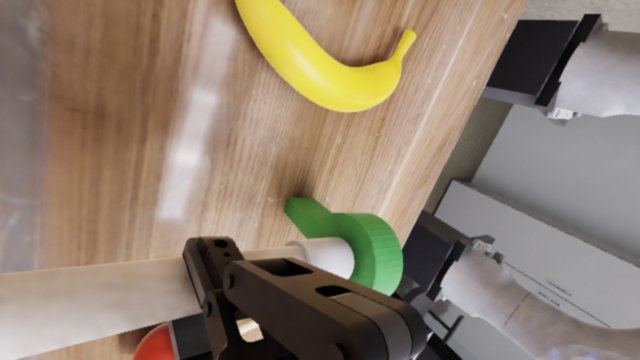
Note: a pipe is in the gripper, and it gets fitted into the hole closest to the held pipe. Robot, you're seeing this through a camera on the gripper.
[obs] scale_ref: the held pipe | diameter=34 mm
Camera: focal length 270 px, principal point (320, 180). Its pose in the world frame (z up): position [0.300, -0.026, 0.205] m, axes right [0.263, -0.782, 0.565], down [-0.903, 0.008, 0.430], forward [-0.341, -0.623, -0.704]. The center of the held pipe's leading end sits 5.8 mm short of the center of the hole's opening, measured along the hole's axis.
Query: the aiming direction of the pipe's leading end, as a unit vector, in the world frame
[-0.16, -0.98, -0.08]

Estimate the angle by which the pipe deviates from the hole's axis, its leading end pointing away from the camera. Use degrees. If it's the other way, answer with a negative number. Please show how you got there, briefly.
If it were straight, the pipe would be seen about 46° from end-on
It's seen about 40° from end-on
Its tail end leans 46 - 40 = 6° closer to the camera, so its leading end points farther from the camera
=> 6

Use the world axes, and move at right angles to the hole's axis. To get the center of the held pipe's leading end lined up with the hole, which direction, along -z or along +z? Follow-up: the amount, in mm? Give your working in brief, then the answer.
Move down in the image ≈ 0.4 mm, along [-0.72, 0.07, 0.69]
Move farther from the camera ≈ 4.6 mm, along [-0.69, 0.07, -0.72]
z: 0.4 × 0.69 + 4.6 × -0.72 = -3.0 mm
=> 3.0 mm -z

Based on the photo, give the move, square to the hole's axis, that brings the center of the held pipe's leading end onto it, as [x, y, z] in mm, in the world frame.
[-3.5, 0.3, -3.0]

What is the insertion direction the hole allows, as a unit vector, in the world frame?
[-0.10, -1.00, 0.00]

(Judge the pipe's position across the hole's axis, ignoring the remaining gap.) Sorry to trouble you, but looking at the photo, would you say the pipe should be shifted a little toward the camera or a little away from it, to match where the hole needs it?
away

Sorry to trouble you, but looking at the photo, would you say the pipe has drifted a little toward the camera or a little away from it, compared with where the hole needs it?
toward

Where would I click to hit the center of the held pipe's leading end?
(336, 259)

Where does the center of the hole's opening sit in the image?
(338, 259)

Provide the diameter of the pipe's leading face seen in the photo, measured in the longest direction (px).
46

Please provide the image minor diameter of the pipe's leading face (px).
33

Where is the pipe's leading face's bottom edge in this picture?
(340, 282)

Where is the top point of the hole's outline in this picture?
(334, 237)

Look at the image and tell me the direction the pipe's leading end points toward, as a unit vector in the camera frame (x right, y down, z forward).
[0.68, 0.10, 0.72]

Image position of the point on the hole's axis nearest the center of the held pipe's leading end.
(332, 260)

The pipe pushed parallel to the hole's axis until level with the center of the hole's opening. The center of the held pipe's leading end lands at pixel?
(341, 258)

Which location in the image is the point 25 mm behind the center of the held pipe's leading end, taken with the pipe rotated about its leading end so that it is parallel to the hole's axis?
(311, 263)

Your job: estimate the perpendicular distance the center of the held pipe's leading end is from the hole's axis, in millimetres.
4.6
